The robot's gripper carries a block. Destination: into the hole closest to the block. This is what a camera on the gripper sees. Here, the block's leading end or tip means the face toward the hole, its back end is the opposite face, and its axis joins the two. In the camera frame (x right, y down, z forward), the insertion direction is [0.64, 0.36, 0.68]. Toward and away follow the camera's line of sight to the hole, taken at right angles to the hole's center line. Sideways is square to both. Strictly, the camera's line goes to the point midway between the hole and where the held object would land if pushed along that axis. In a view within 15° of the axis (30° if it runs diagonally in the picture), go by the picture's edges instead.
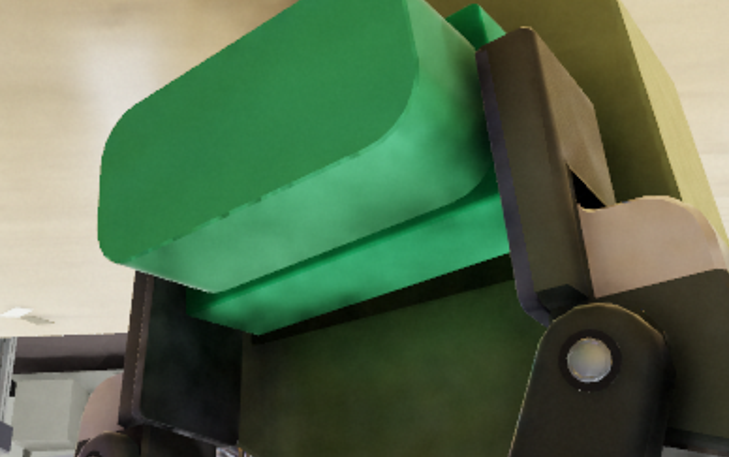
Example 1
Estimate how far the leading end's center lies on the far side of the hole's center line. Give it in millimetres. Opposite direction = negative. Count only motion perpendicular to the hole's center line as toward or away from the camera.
-1.7

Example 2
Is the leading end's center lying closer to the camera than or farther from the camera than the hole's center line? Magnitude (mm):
Closer, 1.7 mm

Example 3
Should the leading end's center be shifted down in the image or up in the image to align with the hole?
Down

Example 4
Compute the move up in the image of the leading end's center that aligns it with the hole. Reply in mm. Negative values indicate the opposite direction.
-2.8

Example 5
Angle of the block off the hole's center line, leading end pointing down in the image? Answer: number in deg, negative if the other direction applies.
-1

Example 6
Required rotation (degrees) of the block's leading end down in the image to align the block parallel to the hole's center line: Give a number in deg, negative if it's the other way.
+1

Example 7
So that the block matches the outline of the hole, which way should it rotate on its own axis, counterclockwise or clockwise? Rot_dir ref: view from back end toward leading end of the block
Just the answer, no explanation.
Clockwise

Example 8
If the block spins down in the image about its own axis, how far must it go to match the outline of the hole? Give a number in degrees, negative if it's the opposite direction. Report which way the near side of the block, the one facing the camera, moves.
+2

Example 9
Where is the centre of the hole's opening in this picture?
[382, 223]

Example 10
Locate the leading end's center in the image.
[383, 205]

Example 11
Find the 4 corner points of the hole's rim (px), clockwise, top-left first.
[248, 196], [535, 80], [579, 262], [250, 346]

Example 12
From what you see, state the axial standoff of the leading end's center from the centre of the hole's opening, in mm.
4.4 mm

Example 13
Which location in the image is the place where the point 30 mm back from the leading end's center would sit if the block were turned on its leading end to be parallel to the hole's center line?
[274, 142]

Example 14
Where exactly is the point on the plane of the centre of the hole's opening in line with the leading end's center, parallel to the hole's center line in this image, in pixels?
[396, 213]
